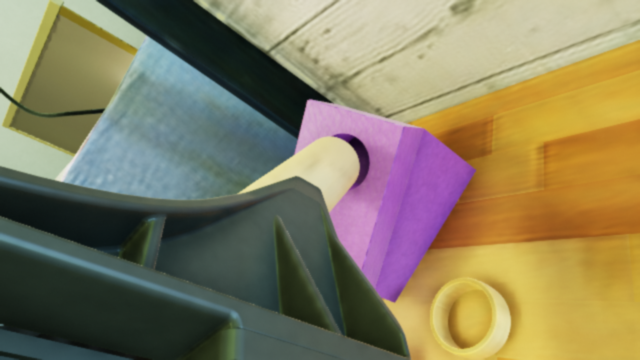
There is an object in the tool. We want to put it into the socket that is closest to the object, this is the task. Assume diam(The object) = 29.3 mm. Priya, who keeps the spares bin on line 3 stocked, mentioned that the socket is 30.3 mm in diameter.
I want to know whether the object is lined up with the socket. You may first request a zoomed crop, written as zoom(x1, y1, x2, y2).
zoom(280, 90, 400, 210)
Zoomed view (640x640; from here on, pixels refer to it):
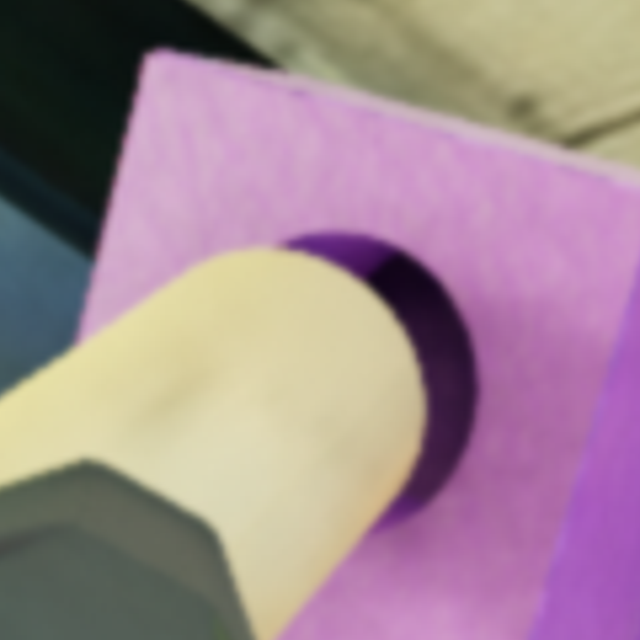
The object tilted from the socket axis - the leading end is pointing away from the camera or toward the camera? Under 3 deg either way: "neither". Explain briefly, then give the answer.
Leading end at (278, 396)
20 mm back along its center line: (205, 462)
If it were straight, that would be at (179, 407)
The difference has a component of 15.7 px toward the camera
At about 10.08 px/mm, that's 15.7 / 10.08 = 1.6 mm
Its tail end leans asin(1.6 / 20) = 5° that way, so its leading end points away from the camera
Answer: Away
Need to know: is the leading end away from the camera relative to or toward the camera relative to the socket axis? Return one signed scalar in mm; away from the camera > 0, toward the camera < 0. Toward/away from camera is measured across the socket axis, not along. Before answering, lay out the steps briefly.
Leading end at (278, 396), socket at (333, 385)
Gap along the axis ≈ 9.7 mm
Pushed straight in, it lands at (320, 391)
Its miss has a component of 13.9 px away from the camera
Scale that way ≈ 9.21 px/mm
Offset = 13.9 / 9.21 = 1.5 mm
Answer: 1.5
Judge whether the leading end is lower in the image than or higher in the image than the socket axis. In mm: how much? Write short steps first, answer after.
Leading end at (278, 396), socket at (333, 385)
Gap along the axis ≈ 9.7 mm
Pushed straight in, it lands at (320, 391)
Its miss has a component of 4.8 px down in the image
Scale that way ≈ 10.12 px/mm
Offset = 4.8 / 10.12 = 0.5 mm
Answer: Lower, 0.5 mm
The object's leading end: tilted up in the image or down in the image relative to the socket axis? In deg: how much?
Up, 15 deg
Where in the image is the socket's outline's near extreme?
(477, 370)
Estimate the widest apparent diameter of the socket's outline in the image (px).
307 px
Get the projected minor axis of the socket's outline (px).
278 px
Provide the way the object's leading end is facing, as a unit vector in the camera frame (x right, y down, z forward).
[0.35, -0.32, 0.88]
